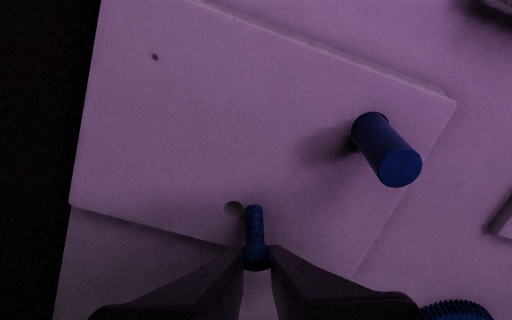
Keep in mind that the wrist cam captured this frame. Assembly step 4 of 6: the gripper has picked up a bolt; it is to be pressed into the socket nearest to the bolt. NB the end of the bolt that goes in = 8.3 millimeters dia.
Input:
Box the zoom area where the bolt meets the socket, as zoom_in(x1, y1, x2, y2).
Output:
zoom_in(190, 170, 290, 270)
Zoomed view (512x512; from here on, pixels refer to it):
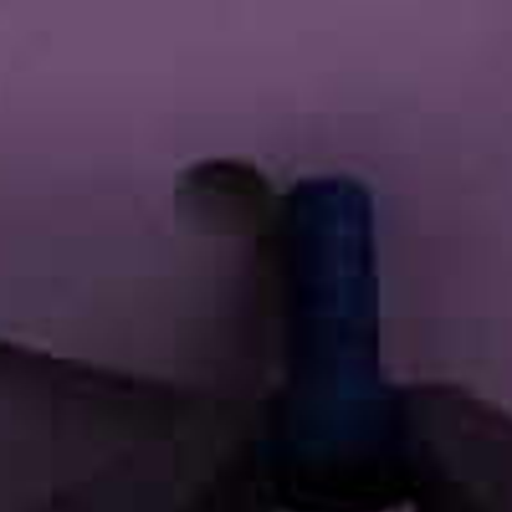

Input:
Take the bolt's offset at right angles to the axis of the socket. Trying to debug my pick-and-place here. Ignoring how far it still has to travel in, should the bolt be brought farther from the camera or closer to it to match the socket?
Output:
Farther

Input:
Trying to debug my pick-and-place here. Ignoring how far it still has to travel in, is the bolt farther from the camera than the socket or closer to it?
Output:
Closer

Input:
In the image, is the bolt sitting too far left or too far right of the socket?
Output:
Right

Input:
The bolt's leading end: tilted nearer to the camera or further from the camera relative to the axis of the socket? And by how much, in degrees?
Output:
26 degrees nearer

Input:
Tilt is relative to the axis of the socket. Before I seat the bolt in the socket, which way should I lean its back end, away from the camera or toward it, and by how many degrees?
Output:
Toward the camera, by 26 degrees.
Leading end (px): (327, 198)
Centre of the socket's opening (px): (221, 200)
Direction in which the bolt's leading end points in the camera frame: [-0.05, -0.79, 0.61]
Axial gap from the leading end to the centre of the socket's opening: 3.2 mm
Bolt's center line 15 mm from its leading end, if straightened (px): (332, 297)
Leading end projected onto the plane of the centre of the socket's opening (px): (326, 179)
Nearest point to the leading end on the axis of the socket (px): (221, 219)
